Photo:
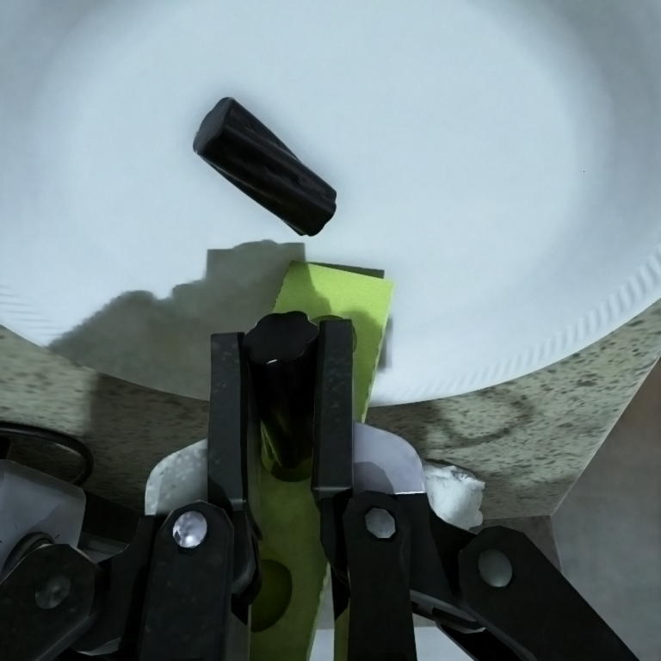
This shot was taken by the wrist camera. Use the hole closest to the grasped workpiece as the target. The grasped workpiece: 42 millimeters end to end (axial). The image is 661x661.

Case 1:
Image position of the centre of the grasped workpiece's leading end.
(296, 443)
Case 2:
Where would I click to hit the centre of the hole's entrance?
(294, 447)
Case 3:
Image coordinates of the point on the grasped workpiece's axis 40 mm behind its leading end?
(276, 338)
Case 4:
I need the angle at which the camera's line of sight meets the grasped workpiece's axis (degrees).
33 degrees
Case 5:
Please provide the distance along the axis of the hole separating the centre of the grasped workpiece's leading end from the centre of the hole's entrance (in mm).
3.0 mm
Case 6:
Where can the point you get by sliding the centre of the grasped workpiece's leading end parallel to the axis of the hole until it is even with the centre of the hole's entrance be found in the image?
(296, 447)
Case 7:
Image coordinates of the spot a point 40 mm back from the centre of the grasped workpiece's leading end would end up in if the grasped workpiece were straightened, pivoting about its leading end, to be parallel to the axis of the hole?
(286, 377)
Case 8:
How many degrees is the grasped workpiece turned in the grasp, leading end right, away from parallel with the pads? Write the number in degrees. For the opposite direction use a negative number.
2
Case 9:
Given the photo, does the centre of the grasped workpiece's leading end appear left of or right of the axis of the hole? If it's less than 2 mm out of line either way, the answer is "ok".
ok
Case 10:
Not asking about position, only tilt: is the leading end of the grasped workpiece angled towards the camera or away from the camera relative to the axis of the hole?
Towards
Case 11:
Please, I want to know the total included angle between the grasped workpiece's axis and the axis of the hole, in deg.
14 degrees
